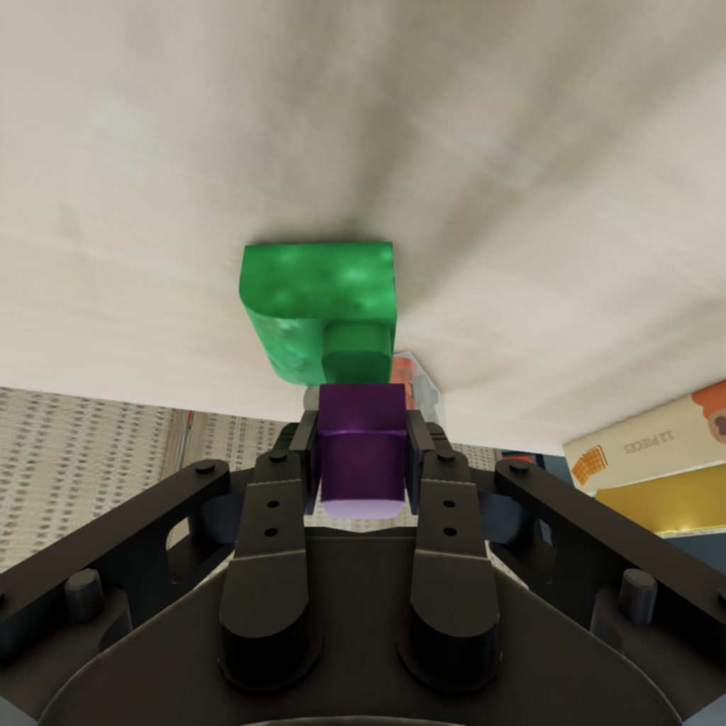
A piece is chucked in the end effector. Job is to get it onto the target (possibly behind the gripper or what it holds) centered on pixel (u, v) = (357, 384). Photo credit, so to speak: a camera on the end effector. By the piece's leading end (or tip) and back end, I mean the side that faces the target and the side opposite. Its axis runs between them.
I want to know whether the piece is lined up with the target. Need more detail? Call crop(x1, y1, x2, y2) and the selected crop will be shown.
crop(220, 250, 520, 550)
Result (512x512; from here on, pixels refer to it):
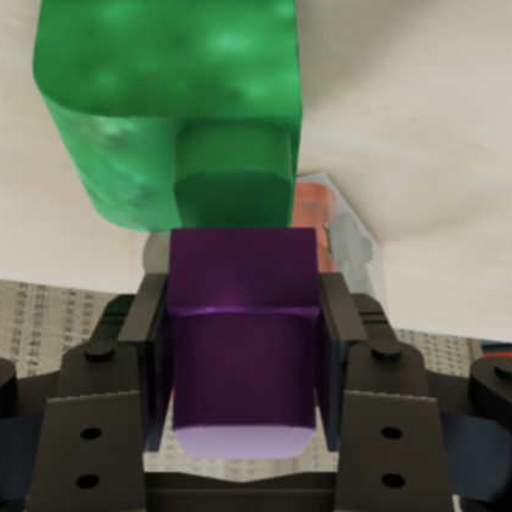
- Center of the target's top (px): (235, 229)
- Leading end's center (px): (243, 278)
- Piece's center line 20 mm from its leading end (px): (243, 359)
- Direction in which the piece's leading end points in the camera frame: [-0.01, -0.89, 0.45]
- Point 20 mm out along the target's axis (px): (236, 305)
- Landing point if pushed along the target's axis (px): (242, 233)

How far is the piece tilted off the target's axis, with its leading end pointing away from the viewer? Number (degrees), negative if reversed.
-1

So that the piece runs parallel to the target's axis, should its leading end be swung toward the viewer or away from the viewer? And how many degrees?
1° away

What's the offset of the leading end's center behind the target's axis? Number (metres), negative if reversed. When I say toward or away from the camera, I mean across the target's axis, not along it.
0.003

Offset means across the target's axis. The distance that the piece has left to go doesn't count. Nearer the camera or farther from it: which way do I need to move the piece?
Nearer the camera.

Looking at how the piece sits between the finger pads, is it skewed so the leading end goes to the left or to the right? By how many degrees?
0°

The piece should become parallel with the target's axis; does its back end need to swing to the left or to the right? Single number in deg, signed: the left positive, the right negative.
-1

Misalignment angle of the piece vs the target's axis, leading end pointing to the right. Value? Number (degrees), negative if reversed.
1

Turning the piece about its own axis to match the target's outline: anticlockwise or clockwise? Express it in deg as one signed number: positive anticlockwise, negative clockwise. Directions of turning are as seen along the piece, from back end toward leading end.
1
